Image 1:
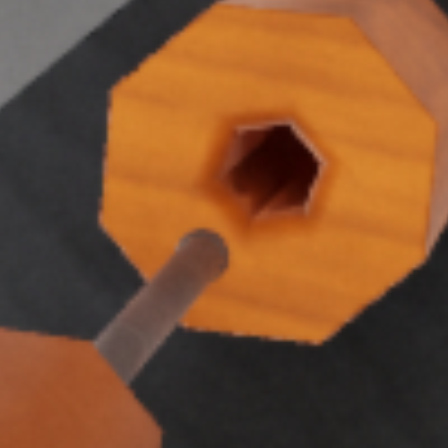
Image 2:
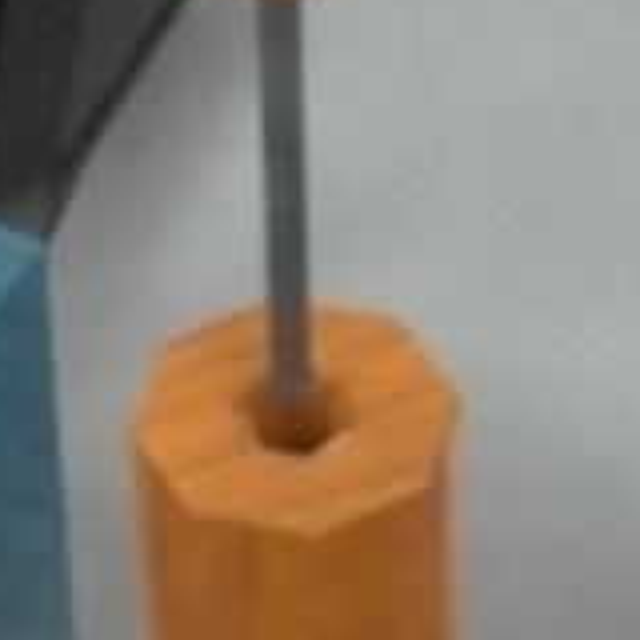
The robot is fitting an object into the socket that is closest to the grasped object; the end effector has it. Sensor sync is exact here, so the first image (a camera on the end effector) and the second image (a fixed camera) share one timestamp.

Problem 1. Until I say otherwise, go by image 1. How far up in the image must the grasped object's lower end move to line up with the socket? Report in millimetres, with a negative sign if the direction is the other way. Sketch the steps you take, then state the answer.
Leading end at (207, 250), socket at (266, 174)
Gap along the axis ≈ 6.9 mm
Pushed straight in, it lands at (222, 234)
Its miss has a component of 61.6 px down in the image
Scale that way ≈ 14.87 px/mm
Offset = 61.6 / 14.87 = 4.1 mm
Answer: 4.1
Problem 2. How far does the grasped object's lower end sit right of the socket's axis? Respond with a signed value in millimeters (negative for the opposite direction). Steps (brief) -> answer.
Leading end at (207, 250), socket at (266, 174)
Gap along the axis ≈ 6.9 mm
Pushed straight in, it lands at (222, 234)
Its miss has a component of 44.1 px left
Scale that way ≈ 14.88 px/mm
Offset = 44.1 / 14.88 = 3.0 mm
Answer: -3.0
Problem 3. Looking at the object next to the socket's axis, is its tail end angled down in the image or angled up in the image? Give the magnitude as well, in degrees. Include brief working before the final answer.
Leading end at (207, 250)
30 mm back along its center line: (105, 369)
If it were straight, that would be at (130, 328)
The difference has a component of 41.8 px down in the image
At about 17.54 px/mm, that's 41.8 / 17.54 = 2.4 mm
Its tail end leans asin(2.4 / 30) = 5° that way, so its leading end points up in the image
Answer: 5 deg down
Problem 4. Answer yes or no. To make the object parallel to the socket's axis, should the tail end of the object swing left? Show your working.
Leading end at (207, 250)
30 mm back along its center line: (105, 369)
If it were straight, that would be at (130, 328)
The difference has a component of 25.1 px left
At about 17.53 px/mm, that's 25.1 / 17.53 = 1.4 mm
Its tail end leans asin(1.4 / 30) = 3° that way, so its leading end points right
Answer: no
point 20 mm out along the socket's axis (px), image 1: (224, 215)
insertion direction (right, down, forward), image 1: [0.15, -0.11, 0.98]
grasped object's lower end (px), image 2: (291, 395)
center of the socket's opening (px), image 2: (294, 410)
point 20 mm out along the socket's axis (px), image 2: (287, 207)
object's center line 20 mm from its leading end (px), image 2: (285, 206)
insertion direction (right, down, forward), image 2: [0.02, 0.76, 0.65]
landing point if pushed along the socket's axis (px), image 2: (293, 463)
